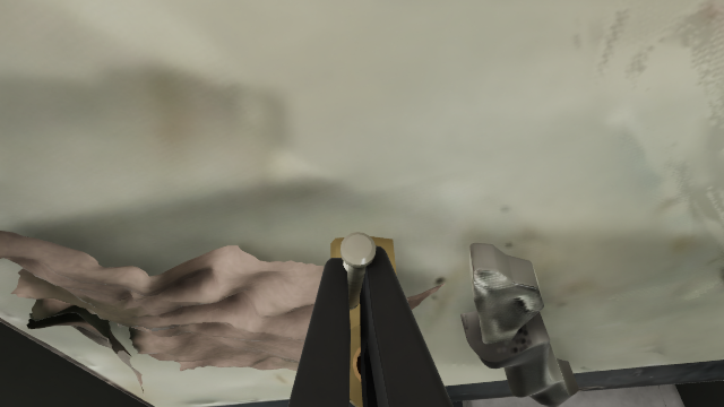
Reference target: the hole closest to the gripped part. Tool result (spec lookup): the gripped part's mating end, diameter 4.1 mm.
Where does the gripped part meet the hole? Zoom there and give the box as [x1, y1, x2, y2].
[270, 207, 470, 407]
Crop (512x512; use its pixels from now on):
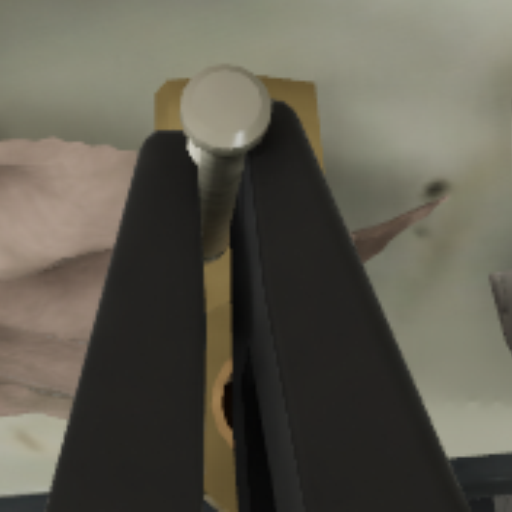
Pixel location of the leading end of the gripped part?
[203, 243]
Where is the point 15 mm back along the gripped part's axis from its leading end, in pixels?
[213, 181]
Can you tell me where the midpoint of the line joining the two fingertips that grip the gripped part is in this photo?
[212, 158]
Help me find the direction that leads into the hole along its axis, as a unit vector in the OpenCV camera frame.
[-0.05, 0.38, 0.92]
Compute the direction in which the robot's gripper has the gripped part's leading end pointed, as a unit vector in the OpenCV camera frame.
[-0.07, 0.47, 0.88]
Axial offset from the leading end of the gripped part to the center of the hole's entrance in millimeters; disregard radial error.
Can't tell exactly from nearly end-on: probably 14 to 28 mm. A look from the side would help.
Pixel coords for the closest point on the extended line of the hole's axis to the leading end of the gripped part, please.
[292, 378]
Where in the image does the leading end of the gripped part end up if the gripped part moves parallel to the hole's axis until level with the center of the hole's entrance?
[196, 290]
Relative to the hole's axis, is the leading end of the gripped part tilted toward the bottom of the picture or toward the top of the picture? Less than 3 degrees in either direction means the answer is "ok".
Down
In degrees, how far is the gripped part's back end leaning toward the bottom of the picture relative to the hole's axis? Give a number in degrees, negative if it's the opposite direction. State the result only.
-6
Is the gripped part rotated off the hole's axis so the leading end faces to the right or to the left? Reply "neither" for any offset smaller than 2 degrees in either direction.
neither
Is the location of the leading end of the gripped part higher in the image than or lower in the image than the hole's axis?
Higher
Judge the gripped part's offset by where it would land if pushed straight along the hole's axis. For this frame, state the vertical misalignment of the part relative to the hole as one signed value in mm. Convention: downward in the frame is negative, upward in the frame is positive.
+11 mm
